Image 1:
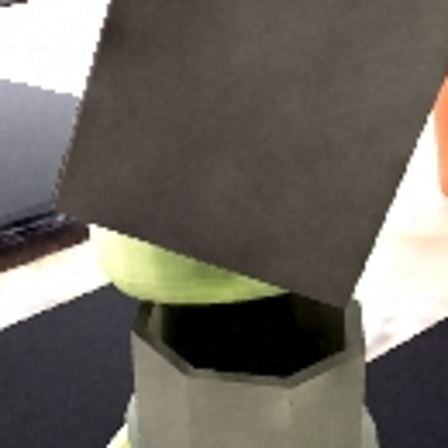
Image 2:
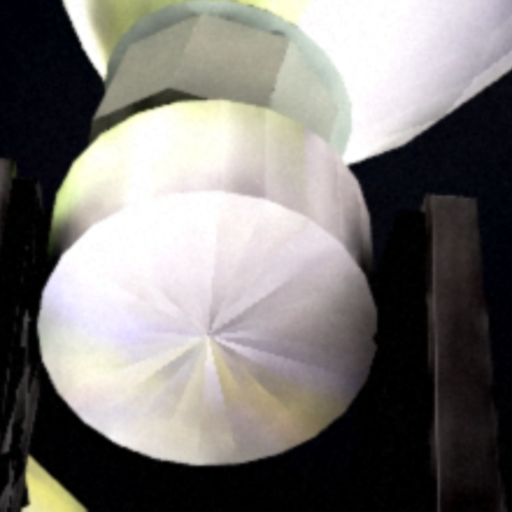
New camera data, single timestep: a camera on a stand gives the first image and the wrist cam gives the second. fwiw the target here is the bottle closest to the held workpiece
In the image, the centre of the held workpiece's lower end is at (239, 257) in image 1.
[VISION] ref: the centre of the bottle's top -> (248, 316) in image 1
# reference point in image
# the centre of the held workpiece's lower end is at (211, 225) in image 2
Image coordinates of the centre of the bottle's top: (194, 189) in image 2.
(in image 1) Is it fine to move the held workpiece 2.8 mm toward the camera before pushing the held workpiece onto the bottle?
No. Tilt the held workpiece's tail end 10° right and 11° toward the camera, pivoting on its leading end. Then make that move, and slide it straight on.
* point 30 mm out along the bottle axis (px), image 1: (248, 19)
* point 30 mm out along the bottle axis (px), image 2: (103, 429)
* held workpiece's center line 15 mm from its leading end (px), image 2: (208, 325)
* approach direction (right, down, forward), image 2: [0.22, -0.58, 0.78]
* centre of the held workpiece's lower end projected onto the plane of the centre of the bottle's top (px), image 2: (223, 190)
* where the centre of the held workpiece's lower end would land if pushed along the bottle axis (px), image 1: (239, 301)
